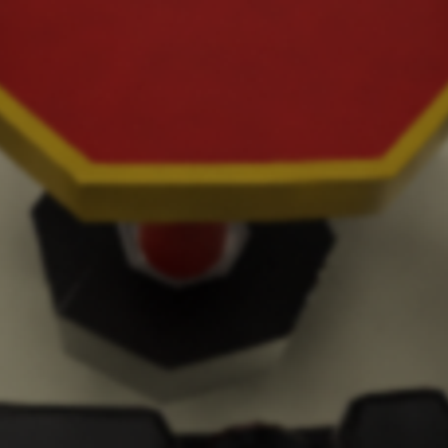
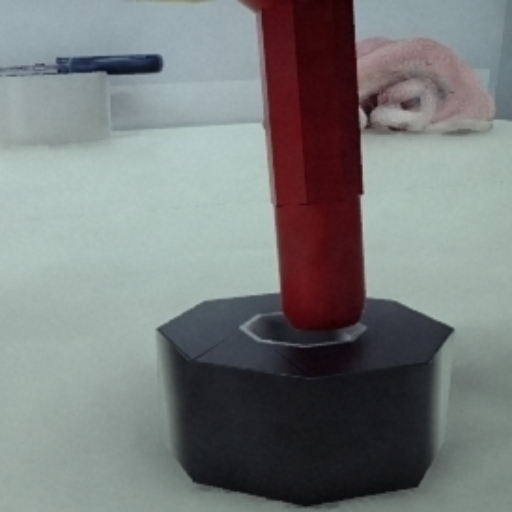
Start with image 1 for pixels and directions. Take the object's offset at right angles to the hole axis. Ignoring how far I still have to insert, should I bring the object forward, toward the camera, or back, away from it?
I should bring it back.

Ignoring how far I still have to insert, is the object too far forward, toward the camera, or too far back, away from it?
It's too far forward.

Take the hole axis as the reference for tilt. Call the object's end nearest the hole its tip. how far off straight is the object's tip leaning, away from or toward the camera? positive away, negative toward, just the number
-7.8°

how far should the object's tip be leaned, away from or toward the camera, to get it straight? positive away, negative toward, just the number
+7.8°

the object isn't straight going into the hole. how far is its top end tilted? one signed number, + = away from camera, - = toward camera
+7.8°
